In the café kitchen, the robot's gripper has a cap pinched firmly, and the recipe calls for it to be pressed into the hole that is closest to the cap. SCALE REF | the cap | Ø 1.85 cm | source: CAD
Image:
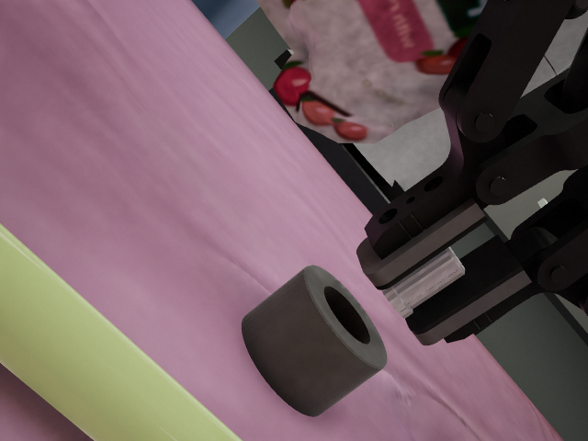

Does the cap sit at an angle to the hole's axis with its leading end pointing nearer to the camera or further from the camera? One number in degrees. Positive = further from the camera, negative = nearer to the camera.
-6
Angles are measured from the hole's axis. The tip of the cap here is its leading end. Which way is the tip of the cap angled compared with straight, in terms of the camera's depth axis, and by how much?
Toward the camera, 6°
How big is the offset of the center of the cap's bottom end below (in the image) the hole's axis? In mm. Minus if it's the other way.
2.2
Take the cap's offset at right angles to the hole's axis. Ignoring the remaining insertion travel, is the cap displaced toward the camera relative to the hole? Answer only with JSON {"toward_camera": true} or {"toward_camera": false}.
{"toward_camera": false}
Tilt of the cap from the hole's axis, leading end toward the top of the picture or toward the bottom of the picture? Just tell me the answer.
up
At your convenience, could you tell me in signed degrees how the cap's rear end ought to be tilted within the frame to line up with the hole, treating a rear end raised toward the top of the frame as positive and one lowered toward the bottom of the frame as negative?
+3°
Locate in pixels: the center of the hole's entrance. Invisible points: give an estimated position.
[347, 314]
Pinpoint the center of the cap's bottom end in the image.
[387, 293]
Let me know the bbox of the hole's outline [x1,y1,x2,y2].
[323, 286, 370, 344]
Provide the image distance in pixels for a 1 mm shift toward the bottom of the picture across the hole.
3.3
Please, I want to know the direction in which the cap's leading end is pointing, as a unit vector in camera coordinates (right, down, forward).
[-0.80, 0.57, 0.16]
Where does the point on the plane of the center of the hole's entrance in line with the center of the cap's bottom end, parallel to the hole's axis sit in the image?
[354, 318]
